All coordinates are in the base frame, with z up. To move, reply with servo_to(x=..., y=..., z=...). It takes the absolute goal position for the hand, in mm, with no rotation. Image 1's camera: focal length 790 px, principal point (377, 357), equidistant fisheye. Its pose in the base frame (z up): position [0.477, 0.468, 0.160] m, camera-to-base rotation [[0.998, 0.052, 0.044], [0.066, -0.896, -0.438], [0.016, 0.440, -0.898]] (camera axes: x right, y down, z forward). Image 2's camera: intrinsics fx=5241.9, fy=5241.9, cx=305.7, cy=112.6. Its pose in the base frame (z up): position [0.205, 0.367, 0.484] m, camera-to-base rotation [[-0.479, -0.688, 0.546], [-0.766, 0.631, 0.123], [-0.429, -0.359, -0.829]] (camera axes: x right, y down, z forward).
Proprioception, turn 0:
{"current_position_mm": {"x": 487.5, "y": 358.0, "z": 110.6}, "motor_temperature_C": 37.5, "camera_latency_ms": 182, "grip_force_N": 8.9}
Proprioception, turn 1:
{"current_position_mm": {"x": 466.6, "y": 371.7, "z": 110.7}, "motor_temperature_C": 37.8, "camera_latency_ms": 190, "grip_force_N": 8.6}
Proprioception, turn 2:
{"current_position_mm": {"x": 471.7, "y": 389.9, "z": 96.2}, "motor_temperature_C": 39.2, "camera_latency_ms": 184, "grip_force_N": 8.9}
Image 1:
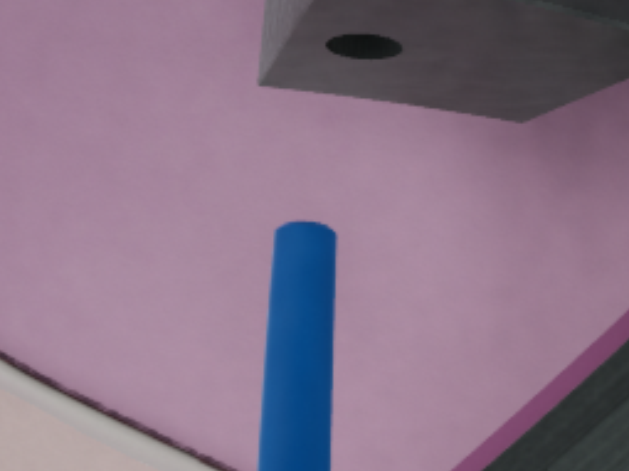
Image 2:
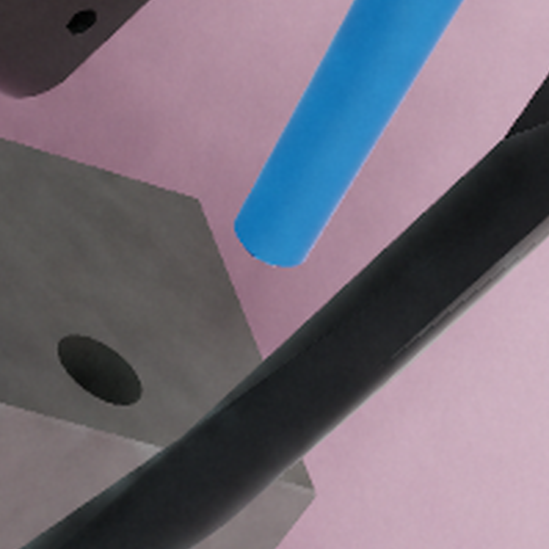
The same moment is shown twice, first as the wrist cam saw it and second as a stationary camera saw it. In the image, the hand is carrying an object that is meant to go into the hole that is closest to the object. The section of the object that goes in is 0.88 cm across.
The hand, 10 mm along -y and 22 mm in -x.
servo_to(x=449.7, y=379.9, z=96.2)
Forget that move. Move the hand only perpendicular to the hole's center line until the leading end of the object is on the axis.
servo_to(x=477.6, y=390.6, z=97.8)
